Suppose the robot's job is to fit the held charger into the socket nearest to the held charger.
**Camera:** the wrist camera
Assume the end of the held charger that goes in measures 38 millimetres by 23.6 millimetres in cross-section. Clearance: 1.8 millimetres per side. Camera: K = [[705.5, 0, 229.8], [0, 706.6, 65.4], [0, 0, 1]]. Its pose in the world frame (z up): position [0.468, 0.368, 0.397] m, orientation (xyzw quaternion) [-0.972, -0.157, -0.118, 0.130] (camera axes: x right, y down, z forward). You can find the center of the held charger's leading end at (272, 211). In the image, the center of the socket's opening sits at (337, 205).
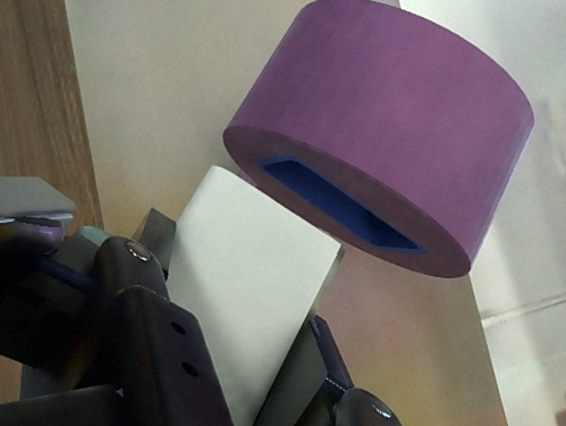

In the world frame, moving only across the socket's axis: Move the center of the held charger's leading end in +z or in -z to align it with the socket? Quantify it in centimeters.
-z, 0.9 cm
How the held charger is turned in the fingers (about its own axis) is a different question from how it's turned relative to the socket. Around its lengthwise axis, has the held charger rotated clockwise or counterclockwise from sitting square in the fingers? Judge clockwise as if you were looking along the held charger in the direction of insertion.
Counterclockwise
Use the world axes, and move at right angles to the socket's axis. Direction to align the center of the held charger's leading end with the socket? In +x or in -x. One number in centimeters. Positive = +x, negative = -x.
+1.7
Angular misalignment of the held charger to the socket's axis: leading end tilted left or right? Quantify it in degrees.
Left, 1°
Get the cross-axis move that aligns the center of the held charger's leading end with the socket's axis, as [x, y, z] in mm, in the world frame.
[16.7, -4.7, -9.2]
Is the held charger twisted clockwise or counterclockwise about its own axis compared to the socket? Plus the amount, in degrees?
Counterclockwise, 12°
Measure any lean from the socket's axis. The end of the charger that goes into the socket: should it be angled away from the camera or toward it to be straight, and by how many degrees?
Toward the camera, 3°
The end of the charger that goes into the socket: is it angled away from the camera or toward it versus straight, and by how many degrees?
Away from the camera, 3°
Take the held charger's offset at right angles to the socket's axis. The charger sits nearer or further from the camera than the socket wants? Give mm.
Nearer, 14 mm.
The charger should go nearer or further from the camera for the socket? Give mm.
Further, 14 mm.
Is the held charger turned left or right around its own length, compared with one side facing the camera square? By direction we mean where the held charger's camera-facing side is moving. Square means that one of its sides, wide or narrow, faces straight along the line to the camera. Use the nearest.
Right
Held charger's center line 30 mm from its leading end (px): (210, 322)
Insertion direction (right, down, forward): [0.51, -0.79, 0.33]
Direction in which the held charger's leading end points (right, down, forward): [0.50, -0.78, 0.38]
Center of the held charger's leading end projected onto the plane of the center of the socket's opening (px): (297, 167)
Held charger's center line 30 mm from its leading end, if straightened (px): (209, 322)
